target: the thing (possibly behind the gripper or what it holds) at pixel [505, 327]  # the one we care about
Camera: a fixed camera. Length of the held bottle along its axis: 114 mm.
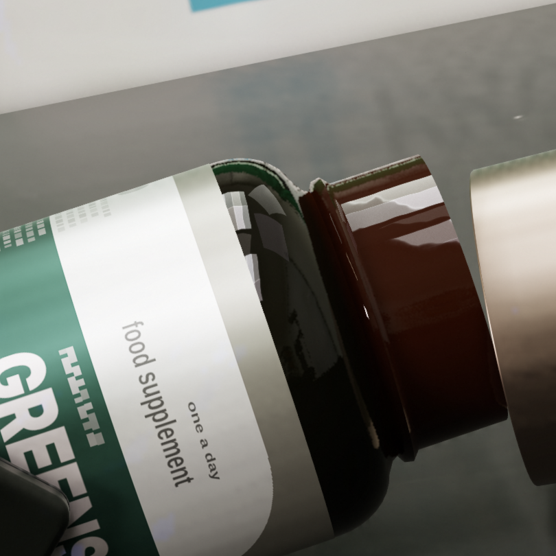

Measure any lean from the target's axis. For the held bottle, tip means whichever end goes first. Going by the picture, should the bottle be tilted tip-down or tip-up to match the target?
tip-down

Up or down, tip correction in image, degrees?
Down 7°

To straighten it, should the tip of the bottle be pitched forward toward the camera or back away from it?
The tip should be pitched forward toward the camera.

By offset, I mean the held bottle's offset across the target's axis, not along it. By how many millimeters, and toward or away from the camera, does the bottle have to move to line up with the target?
3 mm away from the camera.

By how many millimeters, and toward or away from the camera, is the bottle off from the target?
3 mm toward the camera.

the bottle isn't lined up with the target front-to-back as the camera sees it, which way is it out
forward, toward the camera

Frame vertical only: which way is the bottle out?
Toward the top

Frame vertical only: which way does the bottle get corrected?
Toward the bottom

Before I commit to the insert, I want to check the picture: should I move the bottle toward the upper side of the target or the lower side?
Move it toward the lower side in the picture.
